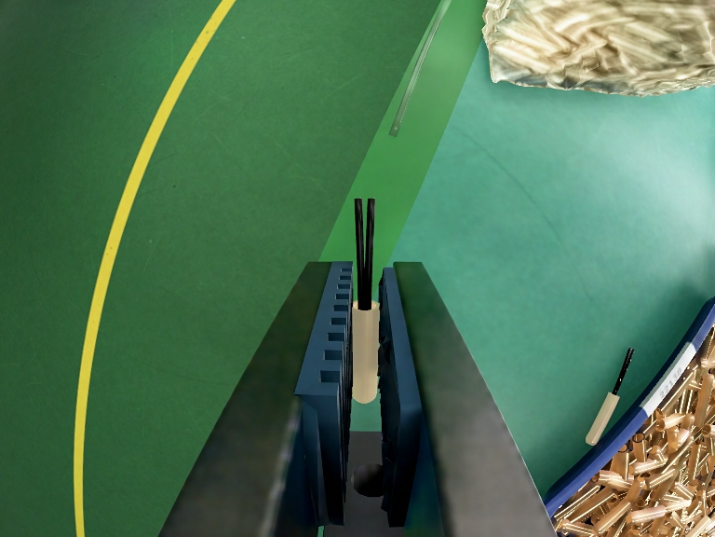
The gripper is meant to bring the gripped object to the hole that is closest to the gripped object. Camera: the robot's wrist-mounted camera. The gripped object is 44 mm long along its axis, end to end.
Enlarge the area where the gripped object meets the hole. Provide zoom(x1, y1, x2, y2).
zoom(160, 187, 510, 537)
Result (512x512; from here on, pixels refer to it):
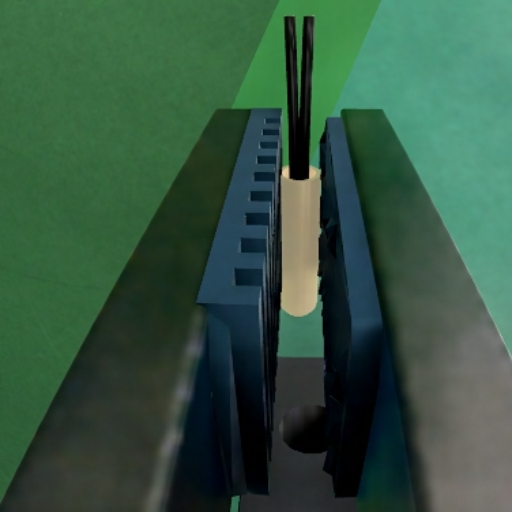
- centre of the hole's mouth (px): (311, 428)
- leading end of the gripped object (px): (298, 308)
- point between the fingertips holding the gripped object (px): (299, 189)
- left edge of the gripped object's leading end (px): (279, 308)
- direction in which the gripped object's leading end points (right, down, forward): [0.00, 0.95, 0.31]
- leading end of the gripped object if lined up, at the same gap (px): (316, 321)
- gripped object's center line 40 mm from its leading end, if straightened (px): (301, 45)
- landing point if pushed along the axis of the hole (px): (296, 415)
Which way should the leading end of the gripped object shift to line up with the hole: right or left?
right
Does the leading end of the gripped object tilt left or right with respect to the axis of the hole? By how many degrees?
0°
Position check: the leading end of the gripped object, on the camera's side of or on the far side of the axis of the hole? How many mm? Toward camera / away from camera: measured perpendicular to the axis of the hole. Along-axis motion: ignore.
far side, 3.1 mm
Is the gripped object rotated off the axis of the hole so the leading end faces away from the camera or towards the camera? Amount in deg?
0°
